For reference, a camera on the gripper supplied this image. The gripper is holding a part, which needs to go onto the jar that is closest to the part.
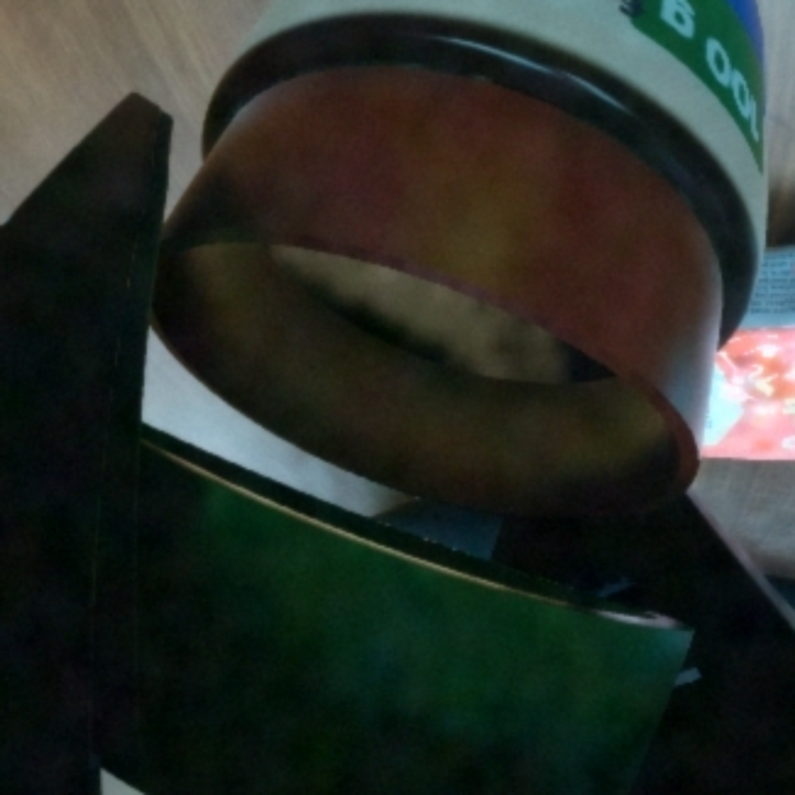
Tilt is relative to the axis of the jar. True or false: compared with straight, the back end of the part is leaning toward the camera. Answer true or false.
false
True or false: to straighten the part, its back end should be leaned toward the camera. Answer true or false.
true
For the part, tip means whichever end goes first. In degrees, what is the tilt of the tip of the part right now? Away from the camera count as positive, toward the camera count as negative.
-13°
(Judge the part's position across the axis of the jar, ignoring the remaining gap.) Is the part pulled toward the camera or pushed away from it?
pushed
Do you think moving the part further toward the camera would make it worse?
No
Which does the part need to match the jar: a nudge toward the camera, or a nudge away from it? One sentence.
It needs a nudge toward the camera.
